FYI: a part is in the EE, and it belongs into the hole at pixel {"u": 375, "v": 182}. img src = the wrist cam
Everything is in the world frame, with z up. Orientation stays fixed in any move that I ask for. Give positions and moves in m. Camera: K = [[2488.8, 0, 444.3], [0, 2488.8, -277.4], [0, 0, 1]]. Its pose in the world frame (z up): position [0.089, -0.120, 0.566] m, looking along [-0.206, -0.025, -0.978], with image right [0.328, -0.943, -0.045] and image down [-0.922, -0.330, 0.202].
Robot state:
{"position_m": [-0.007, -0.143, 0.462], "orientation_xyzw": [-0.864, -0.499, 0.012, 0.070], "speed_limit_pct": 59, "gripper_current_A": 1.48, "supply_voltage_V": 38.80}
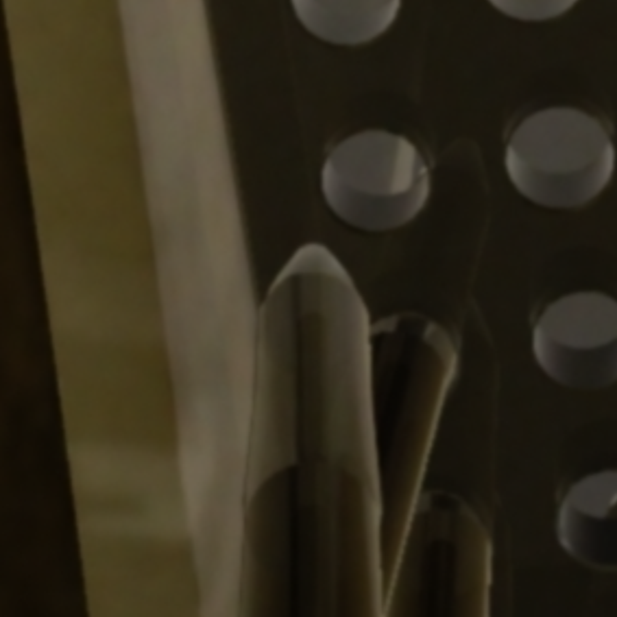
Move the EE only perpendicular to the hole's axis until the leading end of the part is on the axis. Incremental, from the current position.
[0.007, -0.004, 0.000]
